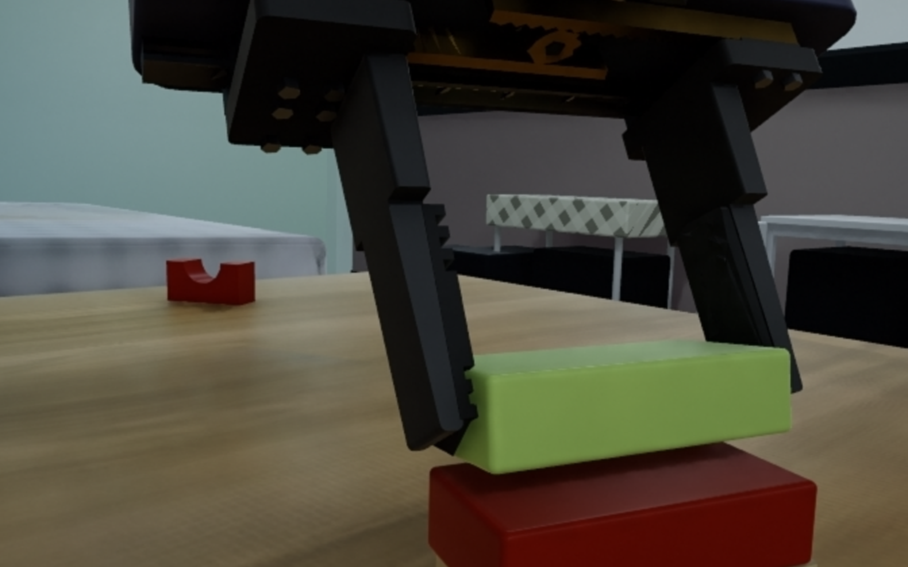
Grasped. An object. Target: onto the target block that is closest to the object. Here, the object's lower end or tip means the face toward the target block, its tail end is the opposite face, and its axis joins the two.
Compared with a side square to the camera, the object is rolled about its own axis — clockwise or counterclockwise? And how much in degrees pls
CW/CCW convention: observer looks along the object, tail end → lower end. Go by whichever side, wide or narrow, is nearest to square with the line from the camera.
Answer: 34.1 degrees counterclockwise

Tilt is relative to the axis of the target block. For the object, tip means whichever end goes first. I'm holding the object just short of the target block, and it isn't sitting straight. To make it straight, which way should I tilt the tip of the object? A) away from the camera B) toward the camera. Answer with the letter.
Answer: A

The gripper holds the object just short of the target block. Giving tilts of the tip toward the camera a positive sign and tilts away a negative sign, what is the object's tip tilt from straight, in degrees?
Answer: +6.1°

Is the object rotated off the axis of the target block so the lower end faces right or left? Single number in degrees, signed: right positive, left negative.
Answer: 4.5

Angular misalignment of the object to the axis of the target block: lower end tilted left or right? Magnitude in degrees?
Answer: 4.5 degrees right

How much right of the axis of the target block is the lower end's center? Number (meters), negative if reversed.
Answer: -0.0033

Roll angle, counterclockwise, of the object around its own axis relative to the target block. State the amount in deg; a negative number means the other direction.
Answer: 0.8

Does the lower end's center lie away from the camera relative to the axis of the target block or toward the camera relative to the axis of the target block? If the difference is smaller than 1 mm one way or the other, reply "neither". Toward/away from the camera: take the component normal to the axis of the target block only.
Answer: Away

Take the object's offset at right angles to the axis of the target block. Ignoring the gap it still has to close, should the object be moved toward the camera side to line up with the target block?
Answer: Yes

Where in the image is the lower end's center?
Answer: (604, 437)

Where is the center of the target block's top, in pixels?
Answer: (621, 473)

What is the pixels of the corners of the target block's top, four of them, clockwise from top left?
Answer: (425, 465), (702, 429), (823, 481), (503, 537)

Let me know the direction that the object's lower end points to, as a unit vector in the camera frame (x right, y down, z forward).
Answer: [0.03, 1.00, 0.02]

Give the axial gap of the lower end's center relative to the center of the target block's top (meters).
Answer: 0.0042

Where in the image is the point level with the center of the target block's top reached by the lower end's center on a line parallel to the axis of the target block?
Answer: (603, 459)

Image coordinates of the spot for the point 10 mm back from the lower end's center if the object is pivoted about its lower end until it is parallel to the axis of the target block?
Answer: (607, 382)
